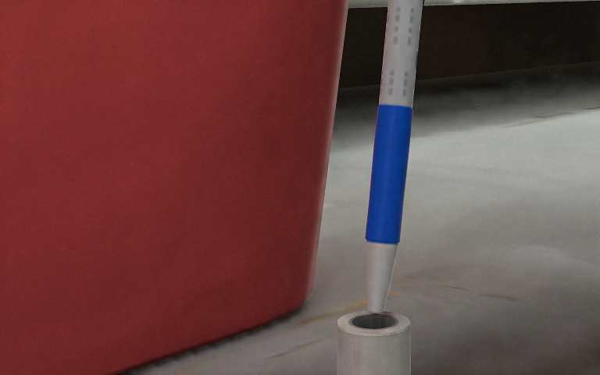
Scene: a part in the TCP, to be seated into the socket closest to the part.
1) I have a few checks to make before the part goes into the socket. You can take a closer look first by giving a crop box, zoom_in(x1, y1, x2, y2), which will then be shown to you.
zoom_in(310, 165, 520, 375)
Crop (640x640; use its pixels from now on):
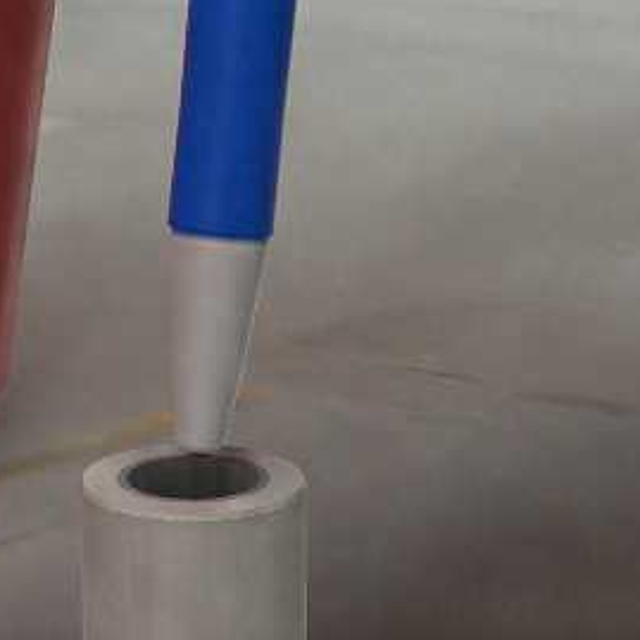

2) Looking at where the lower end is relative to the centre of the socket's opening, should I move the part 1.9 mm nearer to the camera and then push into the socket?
No. That move goes the wrong way. Tilt the part's top 6° to the left and 10° nearer to the camera, pivoting on its lower end. Shift the part 1.9 mm further from the camera. Then slide it straight in.
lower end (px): (199, 451)
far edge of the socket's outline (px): (192, 456)
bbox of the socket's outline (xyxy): [127, 457, 259, 499]
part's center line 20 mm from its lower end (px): (220, 243)
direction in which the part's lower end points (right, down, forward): [-0.10, 1.00, 0.01]
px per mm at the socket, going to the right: 10.4
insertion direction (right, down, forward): [0.02, 0.98, 0.19]
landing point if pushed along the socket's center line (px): (199, 484)
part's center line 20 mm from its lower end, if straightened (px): (197, 248)
